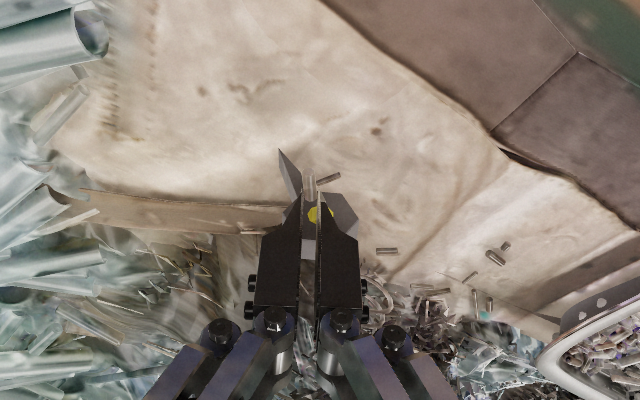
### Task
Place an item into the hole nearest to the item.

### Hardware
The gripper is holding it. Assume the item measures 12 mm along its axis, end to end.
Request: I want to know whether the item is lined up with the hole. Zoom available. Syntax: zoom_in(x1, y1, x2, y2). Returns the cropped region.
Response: zoom_in(240, 130, 400, 290)
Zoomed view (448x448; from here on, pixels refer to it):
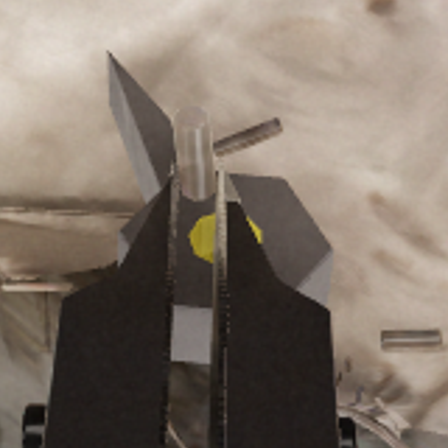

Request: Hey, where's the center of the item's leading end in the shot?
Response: [199, 191]

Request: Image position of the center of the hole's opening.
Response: [225, 238]

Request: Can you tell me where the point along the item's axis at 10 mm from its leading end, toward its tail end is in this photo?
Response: [192, 130]

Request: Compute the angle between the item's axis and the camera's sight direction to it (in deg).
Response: 48°

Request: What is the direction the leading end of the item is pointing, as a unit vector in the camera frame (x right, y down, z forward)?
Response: [0.08, 0.73, 0.67]

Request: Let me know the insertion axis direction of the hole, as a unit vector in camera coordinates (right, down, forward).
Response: [-0.03, 0.70, 0.72]

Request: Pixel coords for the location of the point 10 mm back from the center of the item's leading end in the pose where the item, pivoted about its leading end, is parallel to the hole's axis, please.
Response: [201, 133]

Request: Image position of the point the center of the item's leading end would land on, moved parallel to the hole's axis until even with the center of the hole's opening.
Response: [196, 294]

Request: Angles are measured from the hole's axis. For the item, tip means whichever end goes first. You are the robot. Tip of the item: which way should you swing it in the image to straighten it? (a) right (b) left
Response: b

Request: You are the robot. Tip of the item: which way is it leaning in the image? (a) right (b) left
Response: a

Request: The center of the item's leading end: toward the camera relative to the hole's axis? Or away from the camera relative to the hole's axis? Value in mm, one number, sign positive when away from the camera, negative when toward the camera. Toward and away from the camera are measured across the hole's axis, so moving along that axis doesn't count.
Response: -10.4

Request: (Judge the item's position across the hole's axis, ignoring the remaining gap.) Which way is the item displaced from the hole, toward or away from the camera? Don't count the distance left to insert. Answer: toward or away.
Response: toward
